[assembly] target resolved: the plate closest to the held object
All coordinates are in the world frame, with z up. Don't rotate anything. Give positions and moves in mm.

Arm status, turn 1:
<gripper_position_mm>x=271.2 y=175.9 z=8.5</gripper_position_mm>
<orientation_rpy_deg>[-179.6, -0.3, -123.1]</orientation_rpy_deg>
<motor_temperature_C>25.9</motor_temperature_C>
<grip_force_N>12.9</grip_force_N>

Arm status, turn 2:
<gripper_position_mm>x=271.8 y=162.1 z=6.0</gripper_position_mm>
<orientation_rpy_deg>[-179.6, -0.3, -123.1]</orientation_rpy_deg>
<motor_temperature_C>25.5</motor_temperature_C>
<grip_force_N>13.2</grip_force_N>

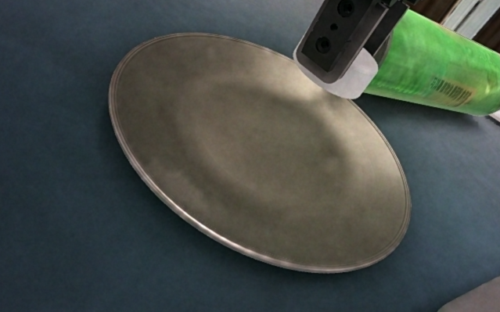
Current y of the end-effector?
162.1 mm

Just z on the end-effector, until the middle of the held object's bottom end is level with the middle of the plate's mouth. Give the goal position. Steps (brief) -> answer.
Now at x=271.8 y=162.1 z=6.0
Move by x=0.0 y=0.0 z=-15.5
x: 271.8 + 0.0 = 271.8
y: 162.1 + 0.0 = 162.1
z: 6.0 - 15.5 = -9.5
Answer: x=271.8 y=162.1 z=-9.5

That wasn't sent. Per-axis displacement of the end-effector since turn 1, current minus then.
x=0.6 y=-13.8 z=-2.5
